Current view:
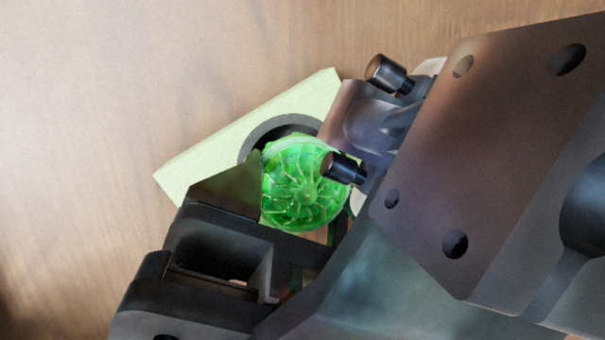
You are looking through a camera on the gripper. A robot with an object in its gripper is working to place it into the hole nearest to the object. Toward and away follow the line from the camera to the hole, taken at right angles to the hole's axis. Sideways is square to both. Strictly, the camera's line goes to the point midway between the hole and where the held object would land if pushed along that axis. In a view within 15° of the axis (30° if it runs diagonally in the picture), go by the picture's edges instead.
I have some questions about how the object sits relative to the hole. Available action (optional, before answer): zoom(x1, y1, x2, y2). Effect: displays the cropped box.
zoom(200, 100, 380, 280)
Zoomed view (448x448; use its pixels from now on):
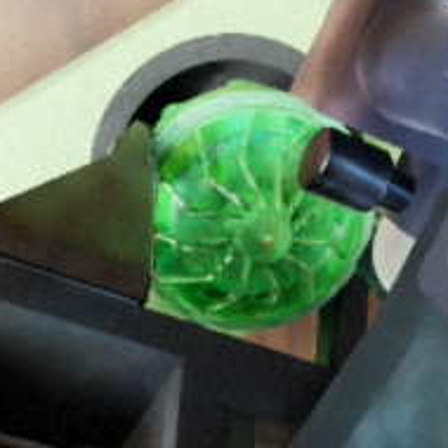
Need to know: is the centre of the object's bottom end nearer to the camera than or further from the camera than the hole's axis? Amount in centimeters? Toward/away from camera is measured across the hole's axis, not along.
Further, 0.3 cm
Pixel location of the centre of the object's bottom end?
[238, 186]
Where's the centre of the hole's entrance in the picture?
[231, 173]
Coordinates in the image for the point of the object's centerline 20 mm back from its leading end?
[253, 214]
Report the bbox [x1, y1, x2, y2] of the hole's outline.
[116, 59, 341, 278]
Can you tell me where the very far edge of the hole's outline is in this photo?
[275, 266]
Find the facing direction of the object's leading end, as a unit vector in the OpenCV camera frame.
[-0.17, -0.27, 0.95]
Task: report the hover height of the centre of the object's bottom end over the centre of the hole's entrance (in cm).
0.2 cm
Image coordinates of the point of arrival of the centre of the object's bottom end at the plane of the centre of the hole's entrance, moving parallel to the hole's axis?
[237, 184]
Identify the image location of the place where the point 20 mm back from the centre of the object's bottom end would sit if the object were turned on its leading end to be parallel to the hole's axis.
[251, 215]
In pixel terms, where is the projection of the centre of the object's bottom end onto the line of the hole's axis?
[232, 175]
